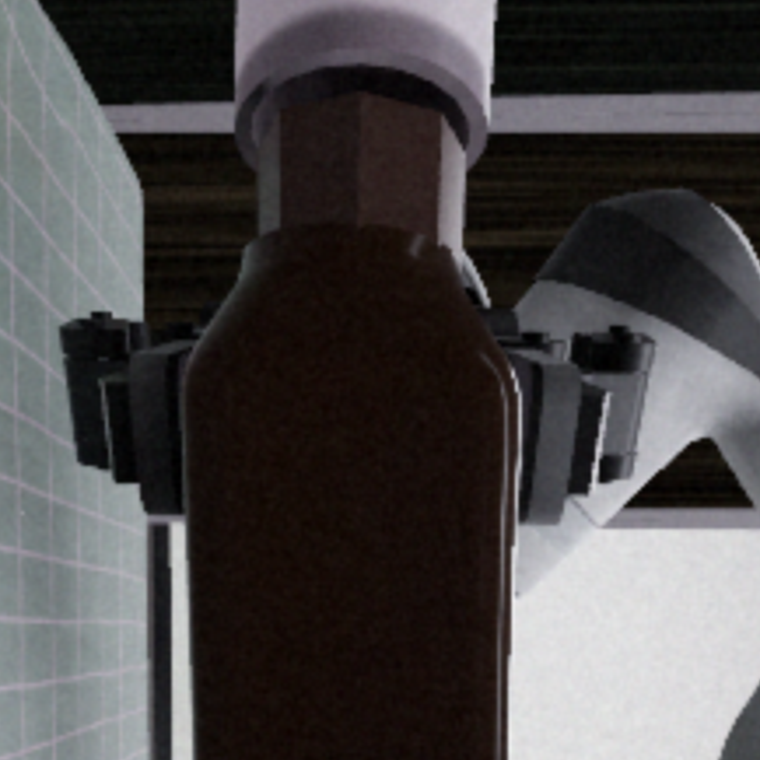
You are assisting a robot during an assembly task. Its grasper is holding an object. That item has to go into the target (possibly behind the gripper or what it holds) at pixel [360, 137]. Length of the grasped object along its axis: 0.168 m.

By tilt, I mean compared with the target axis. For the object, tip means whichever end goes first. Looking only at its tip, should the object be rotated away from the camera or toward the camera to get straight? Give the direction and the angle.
Away from the camera, 2.6°

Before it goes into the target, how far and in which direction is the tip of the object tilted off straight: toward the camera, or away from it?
2.6° toward the camera

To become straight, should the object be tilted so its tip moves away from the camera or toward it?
It should be tilted so its tip moves away from the camera.
